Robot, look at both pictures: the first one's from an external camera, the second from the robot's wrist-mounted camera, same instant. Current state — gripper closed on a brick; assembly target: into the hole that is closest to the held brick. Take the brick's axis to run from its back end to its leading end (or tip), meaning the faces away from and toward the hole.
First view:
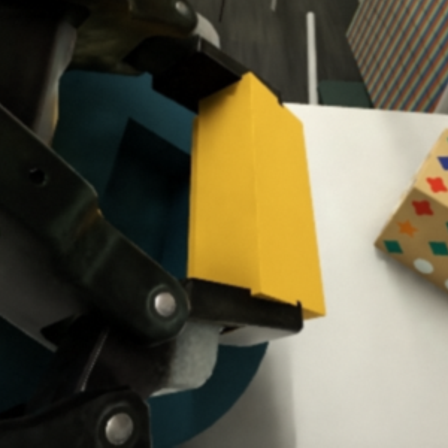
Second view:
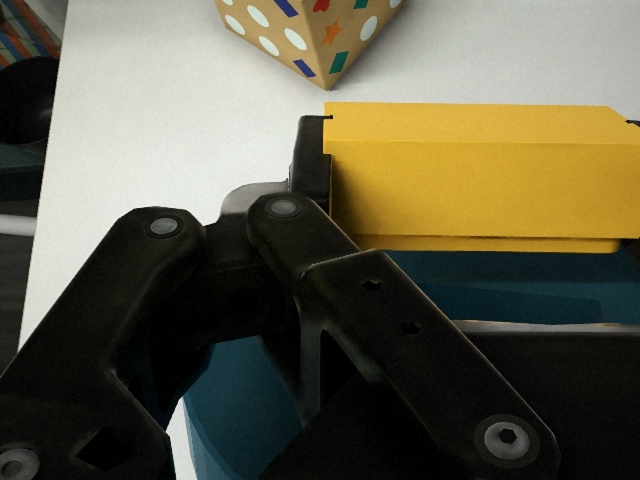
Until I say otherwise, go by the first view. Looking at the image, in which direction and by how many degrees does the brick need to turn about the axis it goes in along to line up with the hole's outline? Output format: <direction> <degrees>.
clockwise 9.3
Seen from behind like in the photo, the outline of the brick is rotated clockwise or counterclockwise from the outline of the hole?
counterclockwise
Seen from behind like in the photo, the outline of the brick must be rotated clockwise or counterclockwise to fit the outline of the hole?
clockwise
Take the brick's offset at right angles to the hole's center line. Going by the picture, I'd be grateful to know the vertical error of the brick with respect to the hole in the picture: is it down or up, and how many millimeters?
Down, 7.7 mm
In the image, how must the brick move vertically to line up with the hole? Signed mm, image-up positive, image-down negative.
+7.7 mm
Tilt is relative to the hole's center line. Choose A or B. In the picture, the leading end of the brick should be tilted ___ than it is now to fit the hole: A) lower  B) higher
A
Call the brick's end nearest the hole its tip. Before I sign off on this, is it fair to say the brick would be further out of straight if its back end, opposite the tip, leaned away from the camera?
Yes
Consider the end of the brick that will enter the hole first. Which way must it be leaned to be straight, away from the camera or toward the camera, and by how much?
Away from the camera, 7.3°
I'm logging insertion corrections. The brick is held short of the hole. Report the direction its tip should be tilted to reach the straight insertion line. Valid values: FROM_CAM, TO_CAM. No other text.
FROM_CAM
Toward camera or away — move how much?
7.0 mm toward the camera.
